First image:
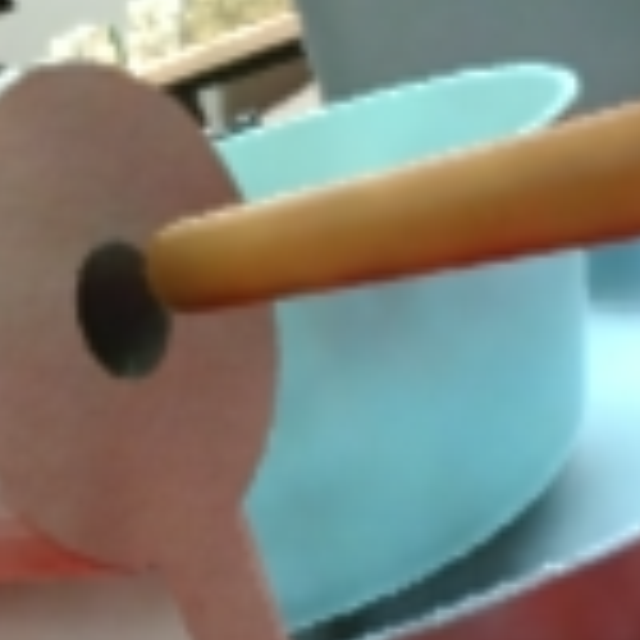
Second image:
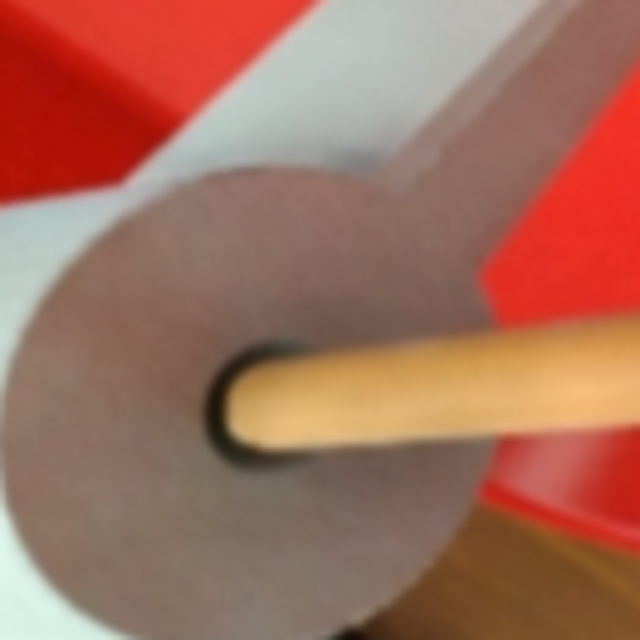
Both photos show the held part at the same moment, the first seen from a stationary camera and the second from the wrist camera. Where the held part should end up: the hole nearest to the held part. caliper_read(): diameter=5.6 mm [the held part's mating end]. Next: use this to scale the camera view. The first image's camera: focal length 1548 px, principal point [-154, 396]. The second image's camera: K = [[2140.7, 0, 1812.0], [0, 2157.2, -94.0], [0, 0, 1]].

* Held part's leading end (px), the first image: [167, 273]
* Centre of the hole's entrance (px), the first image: [124, 310]
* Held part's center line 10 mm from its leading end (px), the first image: [324, 239]
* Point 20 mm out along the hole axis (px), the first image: [457, 240]
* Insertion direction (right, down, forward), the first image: [-0.63, 0.12, 0.77]
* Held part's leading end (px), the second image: [264, 404]
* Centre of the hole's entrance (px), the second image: [275, 406]
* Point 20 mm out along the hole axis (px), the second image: [485, 387]
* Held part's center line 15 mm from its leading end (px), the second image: [424, 388]
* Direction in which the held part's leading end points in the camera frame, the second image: [-0.90, 0.16, 0.41]
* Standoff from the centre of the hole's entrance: 2.4 mm
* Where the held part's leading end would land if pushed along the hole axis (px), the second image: [240, 407]
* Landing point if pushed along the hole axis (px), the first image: [133, 280]
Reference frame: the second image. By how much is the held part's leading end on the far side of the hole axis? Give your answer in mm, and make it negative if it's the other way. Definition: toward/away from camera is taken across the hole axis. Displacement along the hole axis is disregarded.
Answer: -2.0
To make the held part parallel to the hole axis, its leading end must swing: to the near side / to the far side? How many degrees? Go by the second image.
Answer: 1° to the far side
